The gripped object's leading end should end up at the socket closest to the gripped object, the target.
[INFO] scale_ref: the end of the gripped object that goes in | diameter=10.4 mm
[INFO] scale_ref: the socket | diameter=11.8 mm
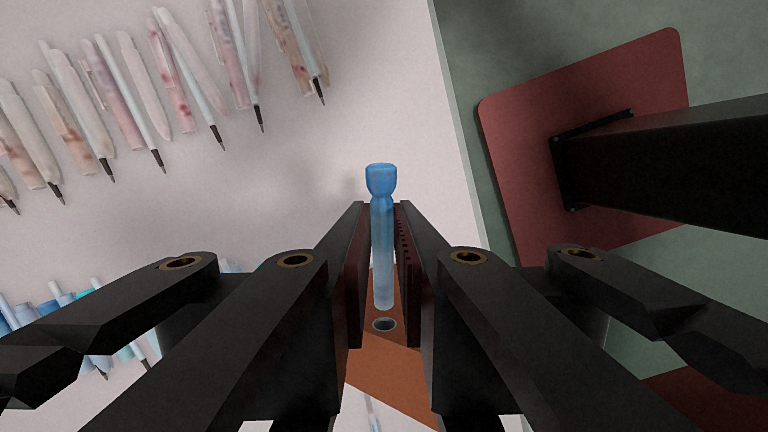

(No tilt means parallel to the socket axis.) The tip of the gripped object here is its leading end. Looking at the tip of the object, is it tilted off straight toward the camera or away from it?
Away
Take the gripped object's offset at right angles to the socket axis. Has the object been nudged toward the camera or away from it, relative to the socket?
Toward it
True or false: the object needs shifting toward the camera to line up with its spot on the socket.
False
